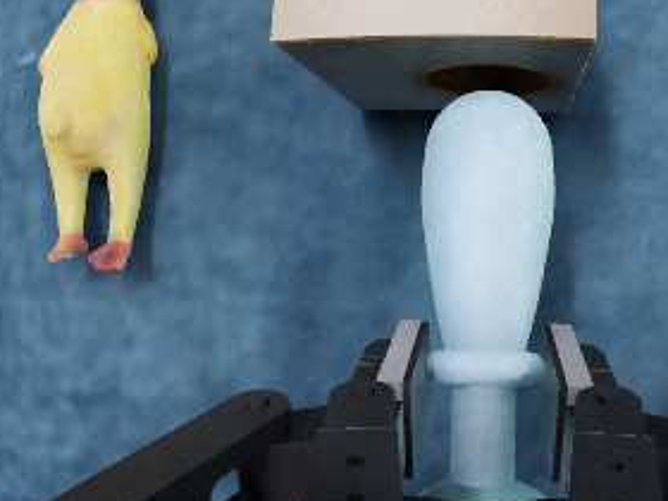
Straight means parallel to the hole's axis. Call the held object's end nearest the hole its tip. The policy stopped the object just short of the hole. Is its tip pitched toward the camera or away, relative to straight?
Its tip is pitched away from the camera.

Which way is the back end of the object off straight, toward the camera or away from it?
Toward the camera, by 12°.

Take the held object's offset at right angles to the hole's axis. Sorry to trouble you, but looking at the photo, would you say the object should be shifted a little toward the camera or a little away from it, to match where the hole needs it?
away

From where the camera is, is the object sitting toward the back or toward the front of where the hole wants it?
front

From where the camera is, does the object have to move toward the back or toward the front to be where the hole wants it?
back
